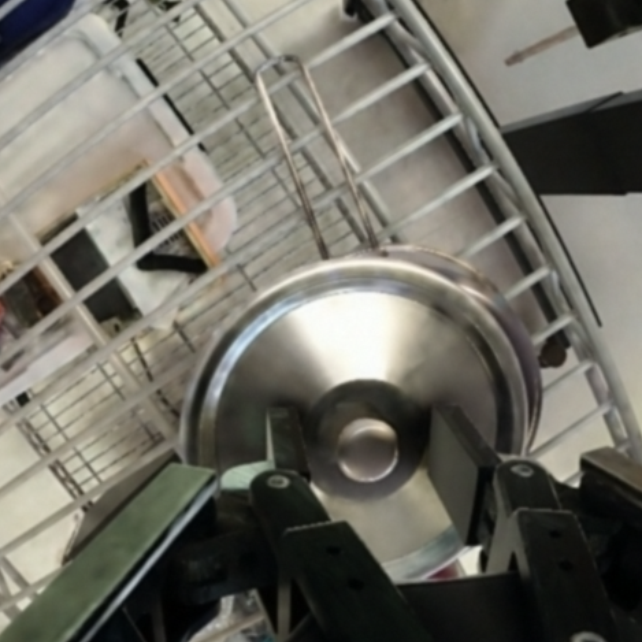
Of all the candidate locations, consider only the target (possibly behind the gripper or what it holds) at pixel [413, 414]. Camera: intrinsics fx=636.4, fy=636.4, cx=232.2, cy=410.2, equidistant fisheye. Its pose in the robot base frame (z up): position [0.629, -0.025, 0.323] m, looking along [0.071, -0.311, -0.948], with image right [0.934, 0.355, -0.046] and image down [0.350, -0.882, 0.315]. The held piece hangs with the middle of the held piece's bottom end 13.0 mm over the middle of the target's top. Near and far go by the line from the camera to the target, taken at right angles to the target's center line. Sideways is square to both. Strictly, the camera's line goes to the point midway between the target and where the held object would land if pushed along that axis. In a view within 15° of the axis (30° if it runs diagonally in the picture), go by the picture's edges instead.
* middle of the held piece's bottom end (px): [360, 437]
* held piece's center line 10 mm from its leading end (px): [367, 449]
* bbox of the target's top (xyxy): [273, 273, 540, 537]
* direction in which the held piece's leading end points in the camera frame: [0.01, -0.27, 0.96]
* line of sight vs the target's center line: 23.0°
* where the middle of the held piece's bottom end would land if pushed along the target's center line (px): [354, 422]
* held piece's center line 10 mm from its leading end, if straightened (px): [365, 451]
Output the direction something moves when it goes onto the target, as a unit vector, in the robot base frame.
[0.00, 0.00, -1.00]
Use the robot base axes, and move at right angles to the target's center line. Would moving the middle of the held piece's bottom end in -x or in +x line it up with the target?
+x
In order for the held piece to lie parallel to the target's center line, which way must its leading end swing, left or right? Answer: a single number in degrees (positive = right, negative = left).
3.1
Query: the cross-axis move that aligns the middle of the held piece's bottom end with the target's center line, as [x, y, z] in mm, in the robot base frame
[16.0, 8.8, 0.0]
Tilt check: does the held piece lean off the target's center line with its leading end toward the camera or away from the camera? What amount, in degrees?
1.6° away
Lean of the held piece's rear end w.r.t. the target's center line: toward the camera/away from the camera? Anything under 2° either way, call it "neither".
neither
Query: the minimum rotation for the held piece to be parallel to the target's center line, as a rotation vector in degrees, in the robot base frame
[3, -1, 0]
